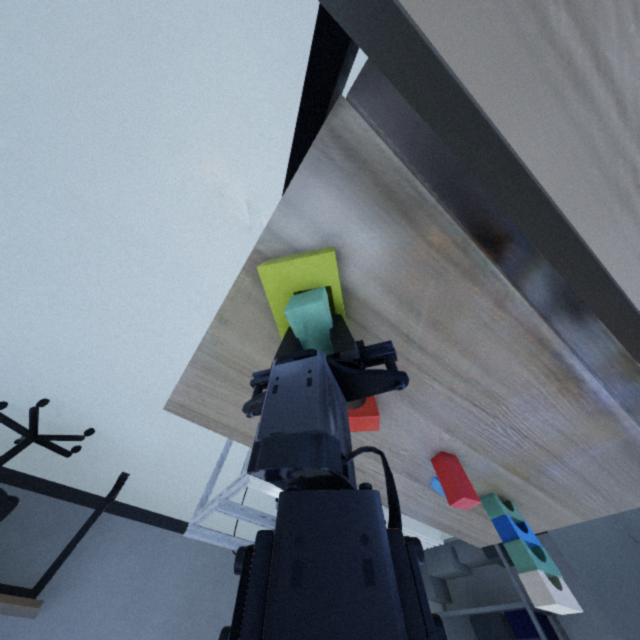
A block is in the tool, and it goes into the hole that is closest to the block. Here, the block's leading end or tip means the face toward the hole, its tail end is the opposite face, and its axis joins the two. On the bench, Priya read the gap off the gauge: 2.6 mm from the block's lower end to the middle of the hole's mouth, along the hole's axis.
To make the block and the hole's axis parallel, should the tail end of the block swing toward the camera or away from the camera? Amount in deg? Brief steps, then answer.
If it were straight, the block would be seen about 28° from end-on
It's seen about 30° from end-on
Its tail end leans 30 - 28 = 2° away from the camera, so its leading end points toward the camera
=> Toward, 2°

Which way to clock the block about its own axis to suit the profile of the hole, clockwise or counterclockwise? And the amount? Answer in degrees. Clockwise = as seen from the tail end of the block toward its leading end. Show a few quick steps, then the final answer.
Across its leading end, its midline runs from x=304, y=326 to x=335, y=317
Matched to the hole, that would run from x=304, y=324 to x=336, y=319
So it's rolled about 8° counterclockwise
=> Clockwise, 8°

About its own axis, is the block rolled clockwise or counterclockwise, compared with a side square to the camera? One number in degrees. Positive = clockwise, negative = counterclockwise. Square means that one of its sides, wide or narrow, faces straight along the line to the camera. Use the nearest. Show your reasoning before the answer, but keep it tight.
Across its leading end, its midline runs from x=304, y=326 to x=335, y=317
Square to the camera, that would run from x=303, y=320 to x=336, y=324
So it's rolled about 25° counterclockwise
=> -25

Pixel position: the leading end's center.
x=319, y=322

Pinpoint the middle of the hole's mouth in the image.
x=319, y=322

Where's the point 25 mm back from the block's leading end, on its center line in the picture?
x=318, y=338

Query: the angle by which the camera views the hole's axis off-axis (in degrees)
29°

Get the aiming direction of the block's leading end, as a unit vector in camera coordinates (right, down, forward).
[0.06, -0.48, 0.87]

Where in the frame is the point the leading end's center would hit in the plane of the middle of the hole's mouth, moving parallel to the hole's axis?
x=320, y=320
